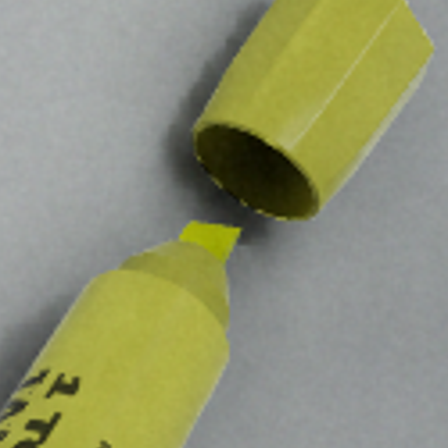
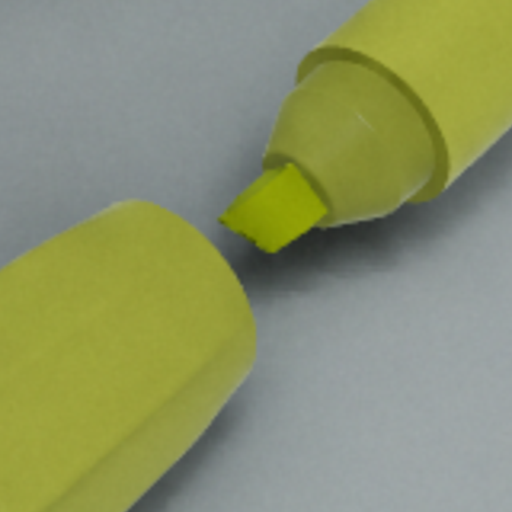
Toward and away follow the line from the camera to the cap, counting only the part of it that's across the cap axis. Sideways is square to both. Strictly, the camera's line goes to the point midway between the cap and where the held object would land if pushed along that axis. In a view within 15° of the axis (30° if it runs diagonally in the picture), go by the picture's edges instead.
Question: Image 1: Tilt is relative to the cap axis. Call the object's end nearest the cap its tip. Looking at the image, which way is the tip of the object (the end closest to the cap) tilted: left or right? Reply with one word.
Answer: left
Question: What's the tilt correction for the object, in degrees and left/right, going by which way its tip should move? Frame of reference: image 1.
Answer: 4° right
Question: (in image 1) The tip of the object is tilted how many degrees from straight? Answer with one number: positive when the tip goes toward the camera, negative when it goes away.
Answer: -14°
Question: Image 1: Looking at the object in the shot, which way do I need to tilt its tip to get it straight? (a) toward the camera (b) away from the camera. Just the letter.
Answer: a
